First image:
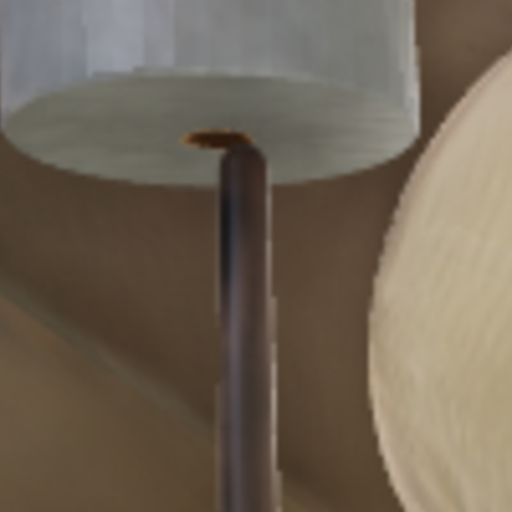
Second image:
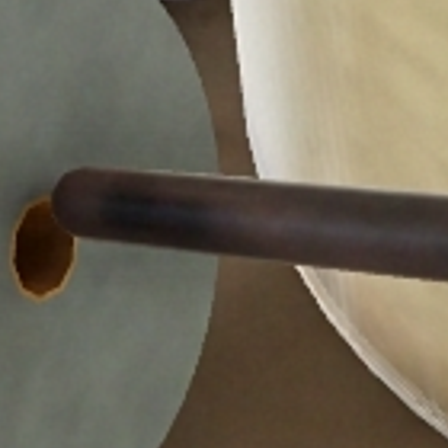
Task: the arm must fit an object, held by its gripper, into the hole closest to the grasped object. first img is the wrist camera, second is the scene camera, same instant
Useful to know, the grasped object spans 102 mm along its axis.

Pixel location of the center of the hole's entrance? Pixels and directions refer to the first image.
[218, 139]
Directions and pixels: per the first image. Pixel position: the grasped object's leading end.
[242, 143]
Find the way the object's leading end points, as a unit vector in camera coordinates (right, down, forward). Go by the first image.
[-0.06, -1.00, 0.08]
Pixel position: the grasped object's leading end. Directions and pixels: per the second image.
[57, 200]
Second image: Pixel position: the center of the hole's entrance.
[44, 248]
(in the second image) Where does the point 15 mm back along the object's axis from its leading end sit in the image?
[240, 216]
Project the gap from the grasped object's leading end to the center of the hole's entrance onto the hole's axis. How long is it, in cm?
0.10 cm
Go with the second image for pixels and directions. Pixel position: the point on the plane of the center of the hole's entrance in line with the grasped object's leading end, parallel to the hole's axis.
[45, 198]
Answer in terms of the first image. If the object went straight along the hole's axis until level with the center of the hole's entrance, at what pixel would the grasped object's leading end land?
[242, 133]
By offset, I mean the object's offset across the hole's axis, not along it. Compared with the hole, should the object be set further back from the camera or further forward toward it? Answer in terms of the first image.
Further back
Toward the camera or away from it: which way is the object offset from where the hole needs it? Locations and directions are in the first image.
Toward
